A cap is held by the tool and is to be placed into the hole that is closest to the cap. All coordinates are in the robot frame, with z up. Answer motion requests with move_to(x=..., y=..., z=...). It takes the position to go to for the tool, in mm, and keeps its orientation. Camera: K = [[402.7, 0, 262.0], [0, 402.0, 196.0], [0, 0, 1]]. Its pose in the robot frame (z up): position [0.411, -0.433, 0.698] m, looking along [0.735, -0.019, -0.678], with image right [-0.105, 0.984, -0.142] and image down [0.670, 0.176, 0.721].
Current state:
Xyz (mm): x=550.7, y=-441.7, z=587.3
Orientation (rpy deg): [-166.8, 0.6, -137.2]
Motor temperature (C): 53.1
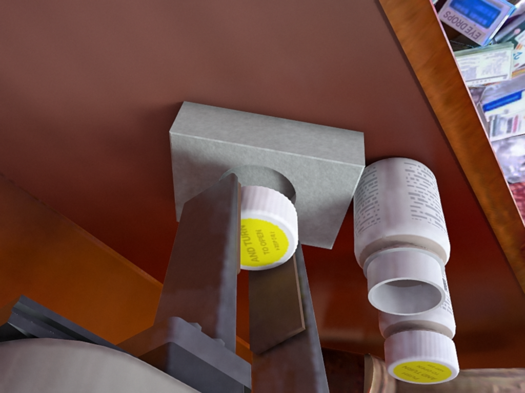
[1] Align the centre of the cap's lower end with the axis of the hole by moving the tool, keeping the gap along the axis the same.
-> move_to(x=562.4, y=-443.5, z=587.3)
